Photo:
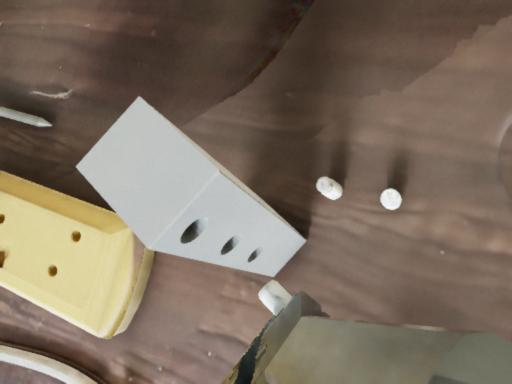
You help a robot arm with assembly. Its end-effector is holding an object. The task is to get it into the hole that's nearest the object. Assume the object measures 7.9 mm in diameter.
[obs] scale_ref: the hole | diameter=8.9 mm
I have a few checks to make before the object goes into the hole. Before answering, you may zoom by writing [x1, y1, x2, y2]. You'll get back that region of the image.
[180, 200, 330, 350]
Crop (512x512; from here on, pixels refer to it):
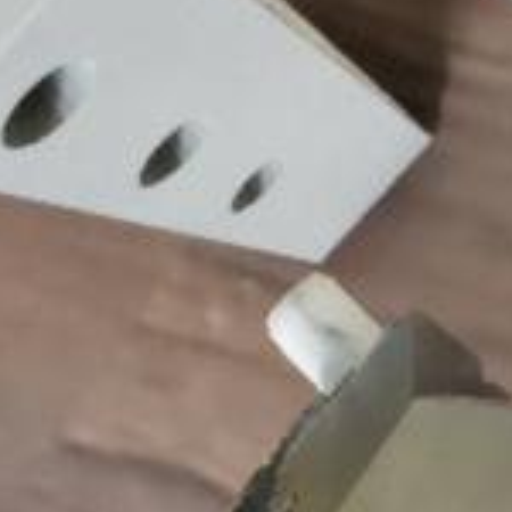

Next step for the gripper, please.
Tilt the object's back end 4° farther from the camera, pivoting on its leading end. Move the object 2 mm right and 10 mm farther from the camera. Then guide it straight in.

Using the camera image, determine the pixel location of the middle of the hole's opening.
(174, 151)

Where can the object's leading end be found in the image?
(295, 300)

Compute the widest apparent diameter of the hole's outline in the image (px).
98 px

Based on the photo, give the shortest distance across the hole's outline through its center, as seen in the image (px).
31 px

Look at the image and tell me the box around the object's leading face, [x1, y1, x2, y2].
[264, 270, 325, 331]

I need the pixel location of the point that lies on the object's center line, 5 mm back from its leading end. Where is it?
(337, 345)

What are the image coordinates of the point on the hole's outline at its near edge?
(163, 139)

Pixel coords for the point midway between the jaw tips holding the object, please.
(390, 374)

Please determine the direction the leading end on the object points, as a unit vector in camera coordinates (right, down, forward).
[-0.66, -0.62, 0.43]

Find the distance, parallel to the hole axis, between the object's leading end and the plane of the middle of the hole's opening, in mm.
20 mm

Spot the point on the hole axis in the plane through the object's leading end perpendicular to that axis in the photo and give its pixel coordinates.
(324, 302)

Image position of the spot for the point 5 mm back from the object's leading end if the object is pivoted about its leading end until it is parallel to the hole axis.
(338, 345)

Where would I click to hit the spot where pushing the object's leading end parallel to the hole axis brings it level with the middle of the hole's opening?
(136, 139)
